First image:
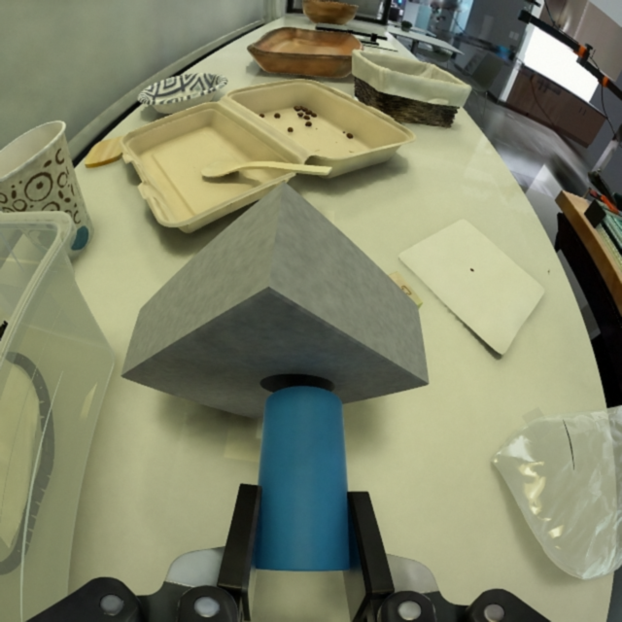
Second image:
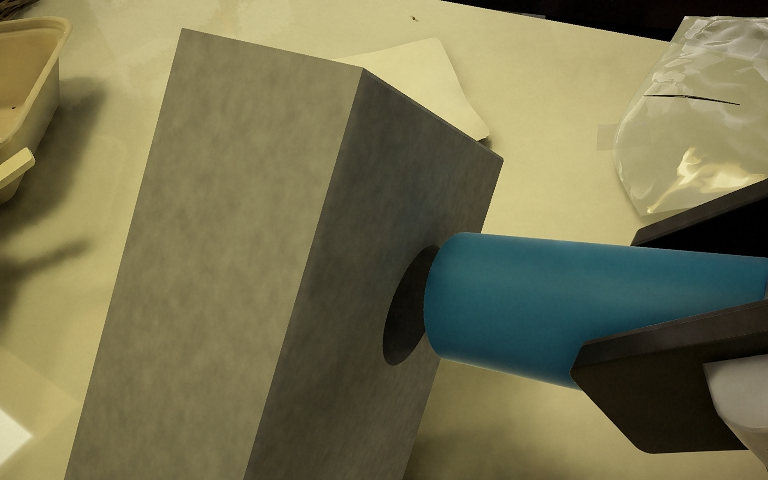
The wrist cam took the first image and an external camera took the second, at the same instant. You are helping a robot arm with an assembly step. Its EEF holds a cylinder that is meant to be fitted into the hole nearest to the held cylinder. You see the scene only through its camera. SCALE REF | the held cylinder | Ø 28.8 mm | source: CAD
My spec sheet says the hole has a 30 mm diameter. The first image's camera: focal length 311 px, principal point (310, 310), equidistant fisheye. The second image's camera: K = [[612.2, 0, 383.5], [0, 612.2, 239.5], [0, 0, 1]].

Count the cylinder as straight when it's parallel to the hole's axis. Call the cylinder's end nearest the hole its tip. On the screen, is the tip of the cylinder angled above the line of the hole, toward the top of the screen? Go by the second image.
No

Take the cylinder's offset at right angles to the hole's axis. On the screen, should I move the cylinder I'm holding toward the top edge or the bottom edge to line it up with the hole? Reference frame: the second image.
bottom

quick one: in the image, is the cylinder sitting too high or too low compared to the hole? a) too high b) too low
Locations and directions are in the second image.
a

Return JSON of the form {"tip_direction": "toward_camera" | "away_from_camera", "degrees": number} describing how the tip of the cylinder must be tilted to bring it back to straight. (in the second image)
{"tip_direction": "toward_camera", "degrees": 13.2}

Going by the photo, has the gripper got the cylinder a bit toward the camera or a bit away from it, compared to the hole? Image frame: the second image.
A bit toward the camera, 3.3 mm.
